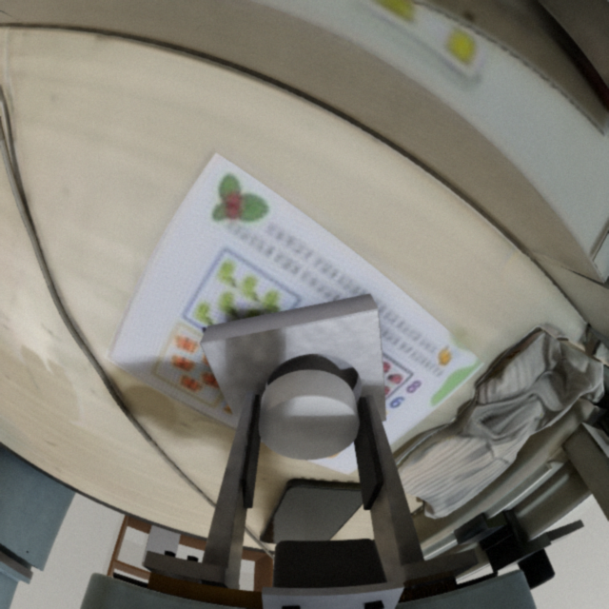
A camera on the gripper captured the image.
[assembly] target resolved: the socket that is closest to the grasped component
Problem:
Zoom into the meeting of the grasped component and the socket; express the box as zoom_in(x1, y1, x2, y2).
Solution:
zoom_in(190, 290, 390, 490)
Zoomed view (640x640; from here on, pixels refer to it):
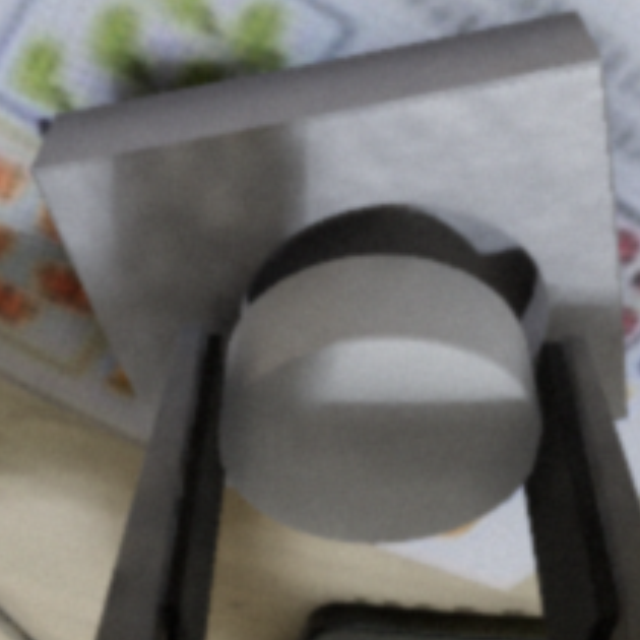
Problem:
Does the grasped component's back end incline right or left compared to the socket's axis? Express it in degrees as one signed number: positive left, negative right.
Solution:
0.8
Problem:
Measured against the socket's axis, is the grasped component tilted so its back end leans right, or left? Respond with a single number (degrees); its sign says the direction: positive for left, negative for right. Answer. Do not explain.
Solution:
0.8
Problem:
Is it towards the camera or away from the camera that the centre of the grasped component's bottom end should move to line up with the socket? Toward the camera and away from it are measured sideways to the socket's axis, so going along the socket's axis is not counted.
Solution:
towards
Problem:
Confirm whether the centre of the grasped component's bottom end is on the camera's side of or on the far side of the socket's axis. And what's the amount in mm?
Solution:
4.9 mm to the far side
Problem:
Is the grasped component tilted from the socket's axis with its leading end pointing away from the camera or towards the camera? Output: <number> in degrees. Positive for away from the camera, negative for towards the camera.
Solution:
0.3
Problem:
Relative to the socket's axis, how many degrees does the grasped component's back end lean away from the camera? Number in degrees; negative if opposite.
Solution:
-0.3
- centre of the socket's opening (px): (395, 328)
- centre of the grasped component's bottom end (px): (377, 370)
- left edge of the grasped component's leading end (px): (228, 378)
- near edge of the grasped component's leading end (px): (367, 255)
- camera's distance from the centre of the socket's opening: 17.3 cm
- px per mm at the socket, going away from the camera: 4.1
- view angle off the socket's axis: 43.0°
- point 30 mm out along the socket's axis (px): (407, 458)
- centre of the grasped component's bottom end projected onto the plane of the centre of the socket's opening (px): (376, 349)
